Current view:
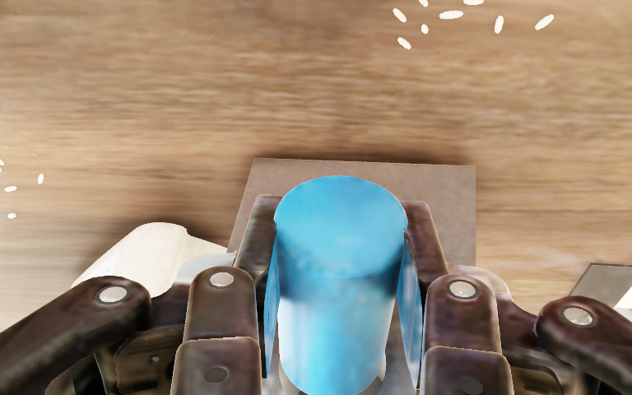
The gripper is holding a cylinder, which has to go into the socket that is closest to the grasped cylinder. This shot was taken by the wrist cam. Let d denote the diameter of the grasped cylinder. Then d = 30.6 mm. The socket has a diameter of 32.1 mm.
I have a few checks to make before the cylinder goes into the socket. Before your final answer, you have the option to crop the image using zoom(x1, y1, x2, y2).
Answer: zoom(180, 85, 490, 395)
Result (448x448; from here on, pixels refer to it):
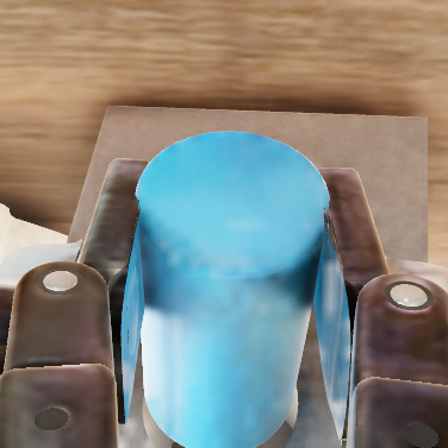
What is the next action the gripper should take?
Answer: Tilt the cylinder's rear end 9° to the left and 3° nearer to the camera, pivoting on its leading end. Move the cylinder 0.6 mm to the left and 1.7 mm nearer to the camera. Then slide it straight in.
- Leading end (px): x=219, y=386
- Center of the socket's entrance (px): x=219, y=401
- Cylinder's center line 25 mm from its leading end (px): x=224, y=318
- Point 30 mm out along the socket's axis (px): x=202, y=333
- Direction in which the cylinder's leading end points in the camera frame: [-0.02, 0.69, 0.73]
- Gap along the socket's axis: 3.6 mm
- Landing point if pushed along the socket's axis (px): x=220, y=393
